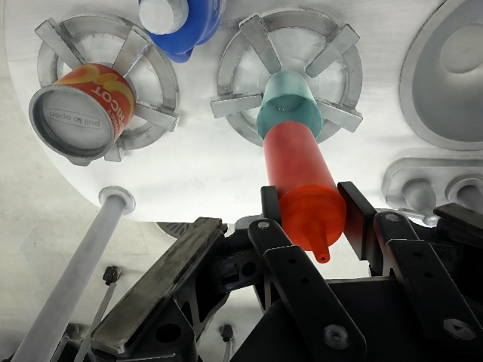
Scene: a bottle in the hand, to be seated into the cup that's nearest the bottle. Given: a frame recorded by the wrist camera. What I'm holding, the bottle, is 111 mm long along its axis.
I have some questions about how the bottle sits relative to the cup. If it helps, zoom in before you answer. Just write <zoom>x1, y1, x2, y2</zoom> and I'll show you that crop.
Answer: <zoom>160, 60, 450, 350</zoom>
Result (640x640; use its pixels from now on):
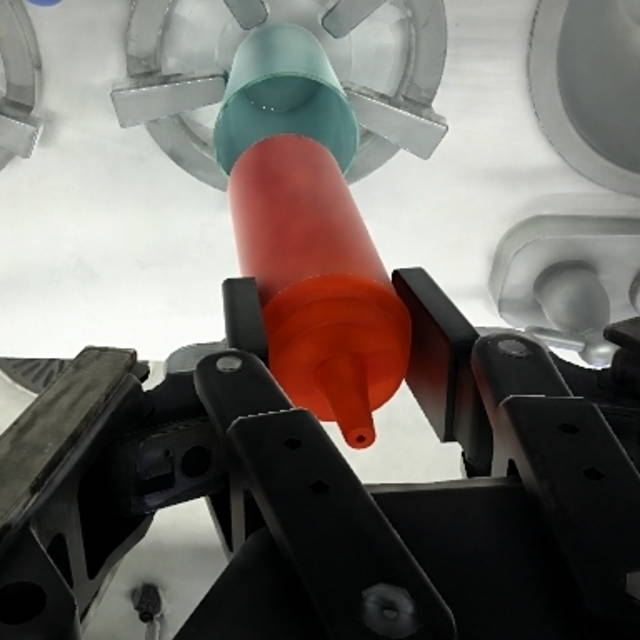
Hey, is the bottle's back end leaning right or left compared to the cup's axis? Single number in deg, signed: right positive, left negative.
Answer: 5
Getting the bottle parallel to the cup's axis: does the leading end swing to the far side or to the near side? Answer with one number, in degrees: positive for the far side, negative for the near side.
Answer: -5
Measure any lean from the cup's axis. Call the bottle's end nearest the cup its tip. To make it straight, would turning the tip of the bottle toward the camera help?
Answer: Yes
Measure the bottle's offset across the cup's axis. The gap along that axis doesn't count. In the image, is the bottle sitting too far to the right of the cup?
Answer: No
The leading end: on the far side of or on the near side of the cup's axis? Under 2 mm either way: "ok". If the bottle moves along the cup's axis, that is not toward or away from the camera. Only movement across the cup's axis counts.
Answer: ok
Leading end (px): [283, 186]
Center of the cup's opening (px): [285, 141]
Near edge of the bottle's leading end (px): [278, 133]
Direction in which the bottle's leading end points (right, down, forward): [-0.01, -0.50, 0.86]
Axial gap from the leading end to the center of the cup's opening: 29.0 mm
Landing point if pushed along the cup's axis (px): [280, 144]
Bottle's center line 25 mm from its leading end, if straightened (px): [287, 230]
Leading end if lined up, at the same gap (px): [289, 183]
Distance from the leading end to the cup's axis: 2.0 mm
